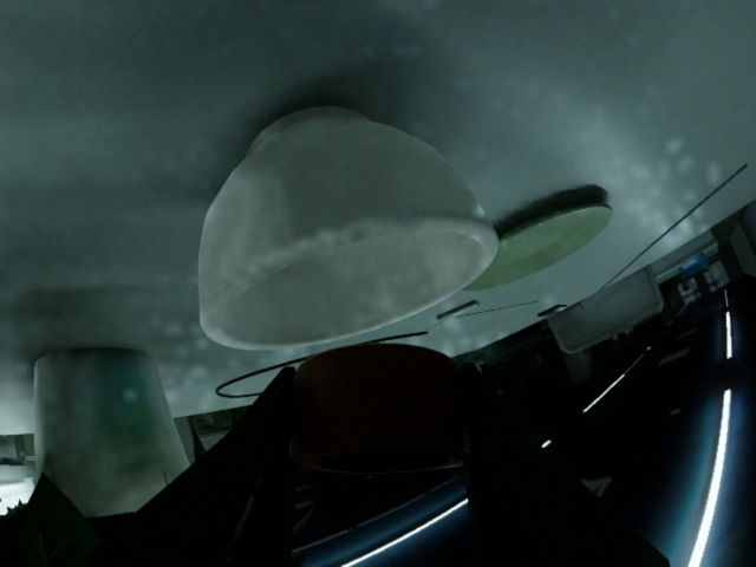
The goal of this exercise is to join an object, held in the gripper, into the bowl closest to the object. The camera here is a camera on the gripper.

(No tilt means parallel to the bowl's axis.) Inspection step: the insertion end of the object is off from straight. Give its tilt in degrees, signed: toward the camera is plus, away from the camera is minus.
-18°
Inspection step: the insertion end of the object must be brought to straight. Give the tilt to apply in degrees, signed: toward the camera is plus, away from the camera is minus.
18°
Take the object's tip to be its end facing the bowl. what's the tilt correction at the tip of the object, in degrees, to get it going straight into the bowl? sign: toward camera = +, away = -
+18°
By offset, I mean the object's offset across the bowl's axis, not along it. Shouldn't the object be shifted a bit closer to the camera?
No
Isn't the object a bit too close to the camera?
Yes
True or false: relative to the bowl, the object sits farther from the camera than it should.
False
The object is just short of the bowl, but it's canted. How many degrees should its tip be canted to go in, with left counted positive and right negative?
+15°
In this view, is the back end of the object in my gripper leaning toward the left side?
Yes
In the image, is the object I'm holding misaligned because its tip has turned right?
Yes
